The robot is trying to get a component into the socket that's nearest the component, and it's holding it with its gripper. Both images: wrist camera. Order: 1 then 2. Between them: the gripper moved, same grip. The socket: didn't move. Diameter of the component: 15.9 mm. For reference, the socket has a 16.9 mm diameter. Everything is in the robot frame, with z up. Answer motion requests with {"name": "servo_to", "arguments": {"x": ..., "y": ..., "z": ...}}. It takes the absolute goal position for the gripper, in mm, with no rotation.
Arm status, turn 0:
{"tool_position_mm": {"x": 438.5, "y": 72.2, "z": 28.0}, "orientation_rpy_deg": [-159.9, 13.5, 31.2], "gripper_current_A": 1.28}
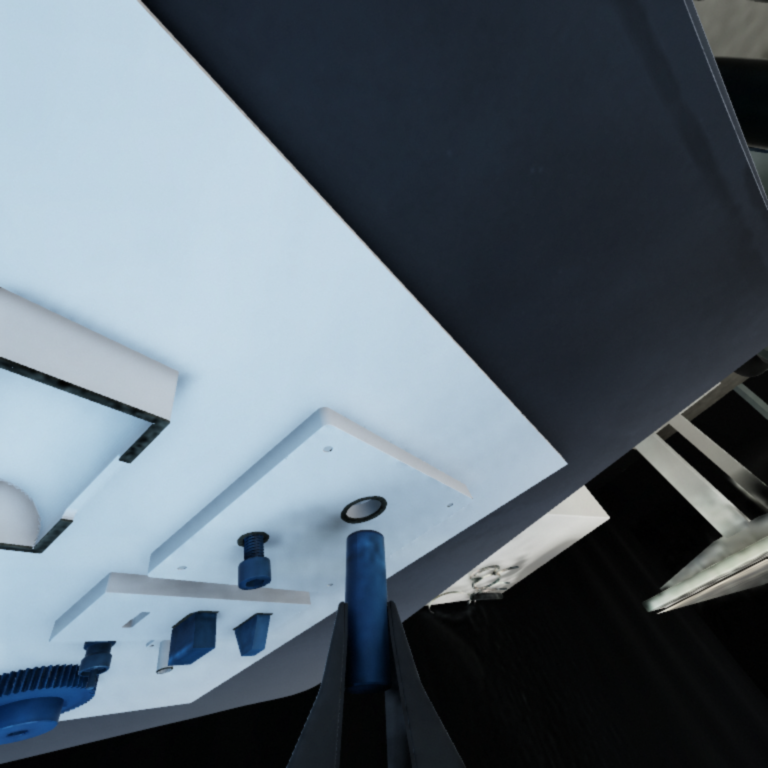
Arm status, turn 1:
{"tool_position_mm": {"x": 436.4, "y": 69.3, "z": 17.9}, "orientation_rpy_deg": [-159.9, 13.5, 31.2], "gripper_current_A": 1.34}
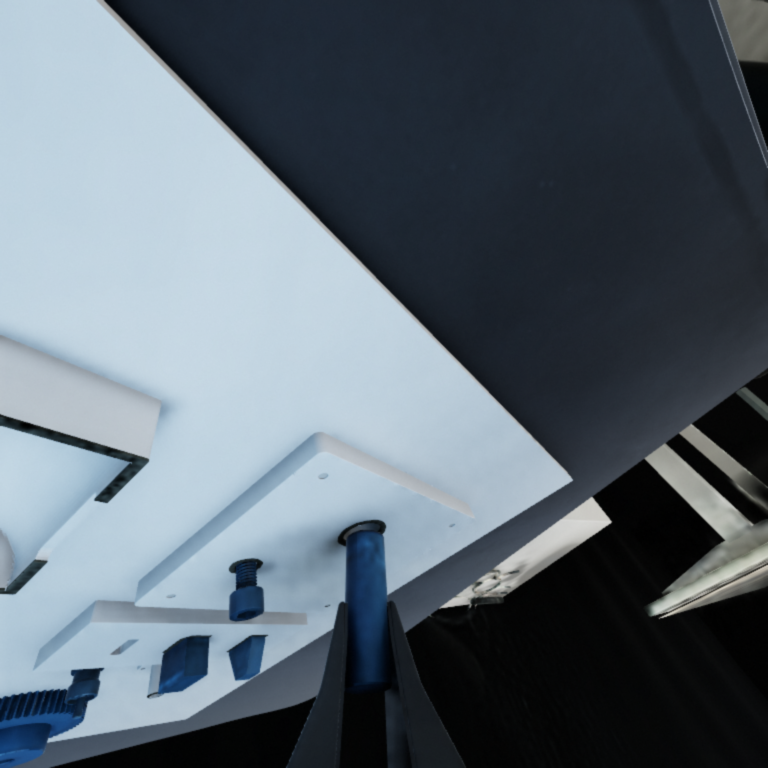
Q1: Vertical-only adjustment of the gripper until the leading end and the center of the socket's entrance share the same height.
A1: {"name": "servo_to", "arguments": {"x": 436.4, "y": 69.3, "z": 13.1}}
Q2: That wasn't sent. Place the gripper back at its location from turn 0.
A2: {"name": "servo_to", "arguments": {"x": 438.5, "y": 72.2, "z": 28.0}}
